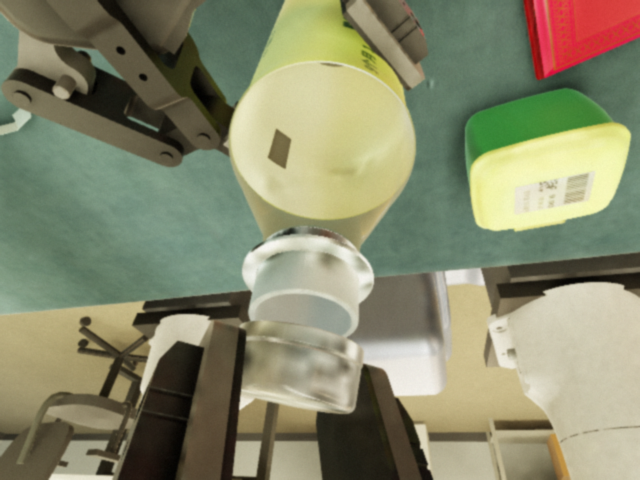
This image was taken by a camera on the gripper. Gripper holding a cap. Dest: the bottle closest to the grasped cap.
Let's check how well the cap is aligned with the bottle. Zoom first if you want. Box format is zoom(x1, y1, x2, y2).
zoom(180, 270, 370, 460)
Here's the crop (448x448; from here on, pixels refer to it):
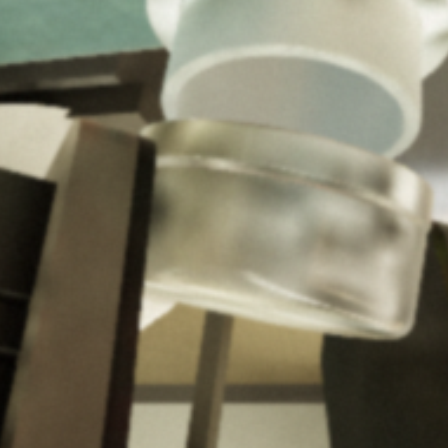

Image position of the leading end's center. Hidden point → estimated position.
(285, 168)

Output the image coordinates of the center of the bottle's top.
(290, 120)

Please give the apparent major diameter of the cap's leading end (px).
301 px

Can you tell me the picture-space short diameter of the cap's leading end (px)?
69 px

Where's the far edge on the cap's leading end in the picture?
(284, 198)

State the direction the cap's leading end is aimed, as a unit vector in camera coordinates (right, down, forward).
[0.18, -0.86, 0.48]

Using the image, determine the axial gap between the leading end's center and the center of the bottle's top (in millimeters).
4.0 mm

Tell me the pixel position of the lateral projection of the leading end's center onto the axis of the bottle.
(286, 160)

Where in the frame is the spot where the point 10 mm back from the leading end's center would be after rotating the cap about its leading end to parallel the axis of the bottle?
(273, 277)

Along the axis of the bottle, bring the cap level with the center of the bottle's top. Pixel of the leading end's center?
(289, 129)

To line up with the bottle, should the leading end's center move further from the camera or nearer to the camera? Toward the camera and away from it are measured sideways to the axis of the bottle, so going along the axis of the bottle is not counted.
nearer

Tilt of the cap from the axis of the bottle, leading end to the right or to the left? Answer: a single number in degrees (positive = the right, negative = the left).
6

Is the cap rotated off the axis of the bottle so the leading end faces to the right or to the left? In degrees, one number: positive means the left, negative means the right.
-6

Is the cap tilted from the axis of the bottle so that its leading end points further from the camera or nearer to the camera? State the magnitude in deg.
nearer, 12 deg

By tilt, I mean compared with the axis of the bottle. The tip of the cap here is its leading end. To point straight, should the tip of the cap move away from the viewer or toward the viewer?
away
